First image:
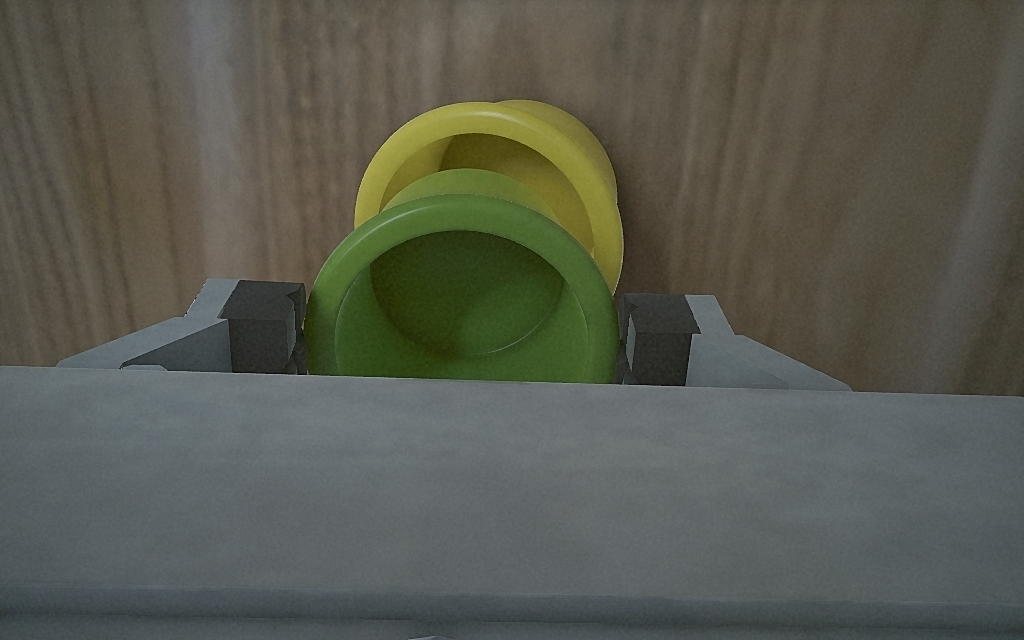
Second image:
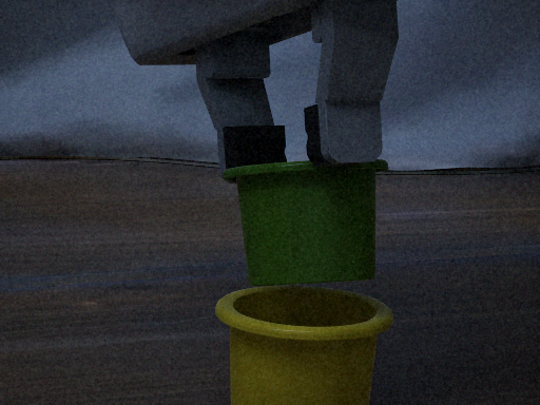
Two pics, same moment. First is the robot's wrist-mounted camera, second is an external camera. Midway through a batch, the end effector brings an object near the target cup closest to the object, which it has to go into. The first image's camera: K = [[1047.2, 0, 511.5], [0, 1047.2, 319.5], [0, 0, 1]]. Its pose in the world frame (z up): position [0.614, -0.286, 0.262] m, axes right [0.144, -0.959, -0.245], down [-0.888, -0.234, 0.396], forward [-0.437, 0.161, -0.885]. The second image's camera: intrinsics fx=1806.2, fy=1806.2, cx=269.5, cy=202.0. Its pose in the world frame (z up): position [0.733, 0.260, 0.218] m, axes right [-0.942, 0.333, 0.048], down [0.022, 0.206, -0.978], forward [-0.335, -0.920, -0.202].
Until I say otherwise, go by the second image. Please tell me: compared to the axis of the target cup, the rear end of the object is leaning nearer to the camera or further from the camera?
Further
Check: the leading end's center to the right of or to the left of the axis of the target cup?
Right
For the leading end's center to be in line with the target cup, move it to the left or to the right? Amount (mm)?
2 mm left
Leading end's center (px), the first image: [468, 266]
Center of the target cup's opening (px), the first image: [482, 244]
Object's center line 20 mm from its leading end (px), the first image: [464, 309]
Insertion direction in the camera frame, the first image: [0.25, -0.40, 0.89]
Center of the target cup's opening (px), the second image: [304, 306]
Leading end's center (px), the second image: [312, 282]
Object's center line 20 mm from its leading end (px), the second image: [308, 217]
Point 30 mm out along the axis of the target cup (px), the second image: [309, 211]
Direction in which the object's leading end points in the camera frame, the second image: [0.06, 1.00, -0.03]
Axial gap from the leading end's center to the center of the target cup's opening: 8 mm
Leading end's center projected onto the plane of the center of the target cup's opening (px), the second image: [310, 306]
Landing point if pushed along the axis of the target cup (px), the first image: [479, 252]
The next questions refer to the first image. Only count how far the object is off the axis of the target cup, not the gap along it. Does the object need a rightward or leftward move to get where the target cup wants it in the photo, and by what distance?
Rightward, 1 mm
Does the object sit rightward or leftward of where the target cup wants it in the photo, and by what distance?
Leftward, 1 mm
